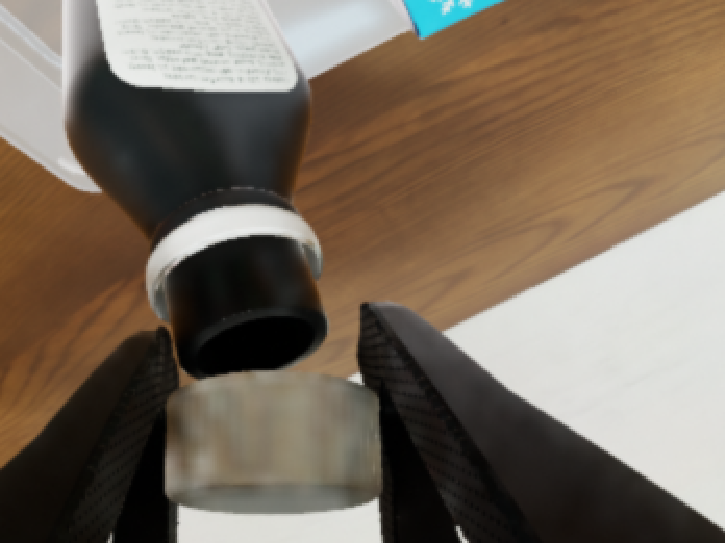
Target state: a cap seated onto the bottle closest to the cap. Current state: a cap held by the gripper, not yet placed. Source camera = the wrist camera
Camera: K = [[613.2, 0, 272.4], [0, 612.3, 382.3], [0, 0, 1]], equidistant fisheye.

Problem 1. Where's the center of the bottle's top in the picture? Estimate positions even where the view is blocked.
(255, 349)
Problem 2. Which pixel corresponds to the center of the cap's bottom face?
(272, 407)
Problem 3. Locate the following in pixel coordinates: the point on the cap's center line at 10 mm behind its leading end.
(273, 475)
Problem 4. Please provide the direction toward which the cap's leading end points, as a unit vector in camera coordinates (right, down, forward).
[-0.01, -0.94, 0.34]
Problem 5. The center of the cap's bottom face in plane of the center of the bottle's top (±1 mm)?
No
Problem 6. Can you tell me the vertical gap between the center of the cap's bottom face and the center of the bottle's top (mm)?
12
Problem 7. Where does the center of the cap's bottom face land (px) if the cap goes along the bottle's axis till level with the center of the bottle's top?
(252, 336)
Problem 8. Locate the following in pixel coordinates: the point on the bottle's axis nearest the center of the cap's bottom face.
(274, 418)
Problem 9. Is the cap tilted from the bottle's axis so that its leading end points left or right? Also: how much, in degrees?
14 degrees right
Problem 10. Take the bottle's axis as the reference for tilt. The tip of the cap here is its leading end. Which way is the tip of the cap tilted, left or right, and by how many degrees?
Right, 14 degrees
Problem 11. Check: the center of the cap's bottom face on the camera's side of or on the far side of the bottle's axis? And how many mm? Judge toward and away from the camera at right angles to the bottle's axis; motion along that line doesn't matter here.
5 mm to the camera's side
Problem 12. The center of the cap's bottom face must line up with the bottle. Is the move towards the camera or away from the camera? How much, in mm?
5 mm away
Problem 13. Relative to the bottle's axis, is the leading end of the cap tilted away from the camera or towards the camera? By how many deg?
3 degrees towards
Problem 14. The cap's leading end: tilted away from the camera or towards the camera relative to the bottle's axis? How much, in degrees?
3 degrees towards
